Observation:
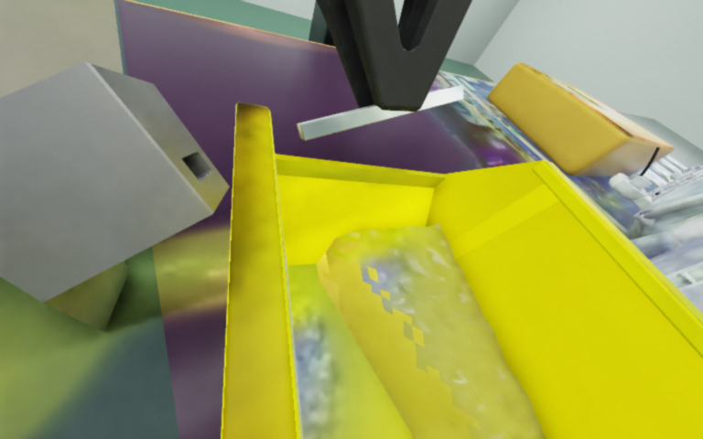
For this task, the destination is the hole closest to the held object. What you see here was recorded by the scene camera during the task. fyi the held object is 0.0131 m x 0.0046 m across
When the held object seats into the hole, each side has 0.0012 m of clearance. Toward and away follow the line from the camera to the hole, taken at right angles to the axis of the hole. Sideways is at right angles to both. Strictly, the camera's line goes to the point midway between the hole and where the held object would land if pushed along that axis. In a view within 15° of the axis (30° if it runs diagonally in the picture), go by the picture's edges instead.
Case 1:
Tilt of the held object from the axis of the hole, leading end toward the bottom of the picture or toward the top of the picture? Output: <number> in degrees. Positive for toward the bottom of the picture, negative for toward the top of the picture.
-12
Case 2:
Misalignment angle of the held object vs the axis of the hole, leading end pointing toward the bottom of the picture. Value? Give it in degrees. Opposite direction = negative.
-12
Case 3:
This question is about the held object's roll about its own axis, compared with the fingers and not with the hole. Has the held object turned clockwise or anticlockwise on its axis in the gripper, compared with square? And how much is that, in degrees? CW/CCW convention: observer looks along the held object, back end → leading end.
anticlockwise, 6°
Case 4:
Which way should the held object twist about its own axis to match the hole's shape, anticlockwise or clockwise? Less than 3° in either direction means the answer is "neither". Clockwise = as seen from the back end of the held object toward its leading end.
neither
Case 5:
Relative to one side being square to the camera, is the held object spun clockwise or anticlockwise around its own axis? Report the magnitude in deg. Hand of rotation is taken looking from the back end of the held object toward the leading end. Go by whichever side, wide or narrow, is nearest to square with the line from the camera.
anticlockwise, 3°
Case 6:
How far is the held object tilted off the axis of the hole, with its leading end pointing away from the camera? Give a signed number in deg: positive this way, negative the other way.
-1
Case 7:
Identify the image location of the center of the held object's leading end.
(300, 131)
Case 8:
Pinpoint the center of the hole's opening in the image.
(198, 165)
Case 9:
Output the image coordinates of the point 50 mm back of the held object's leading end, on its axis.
(438, 96)
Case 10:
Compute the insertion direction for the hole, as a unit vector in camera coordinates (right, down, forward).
[-0.87, 0.49, -0.10]
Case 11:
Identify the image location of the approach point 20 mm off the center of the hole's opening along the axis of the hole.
(262, 134)
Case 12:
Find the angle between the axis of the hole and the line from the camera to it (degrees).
73°
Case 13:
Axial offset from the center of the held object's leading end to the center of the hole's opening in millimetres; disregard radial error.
30.5 mm
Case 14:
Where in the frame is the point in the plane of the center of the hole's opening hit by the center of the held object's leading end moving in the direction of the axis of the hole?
(209, 177)
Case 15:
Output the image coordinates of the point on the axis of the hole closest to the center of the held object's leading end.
(294, 118)
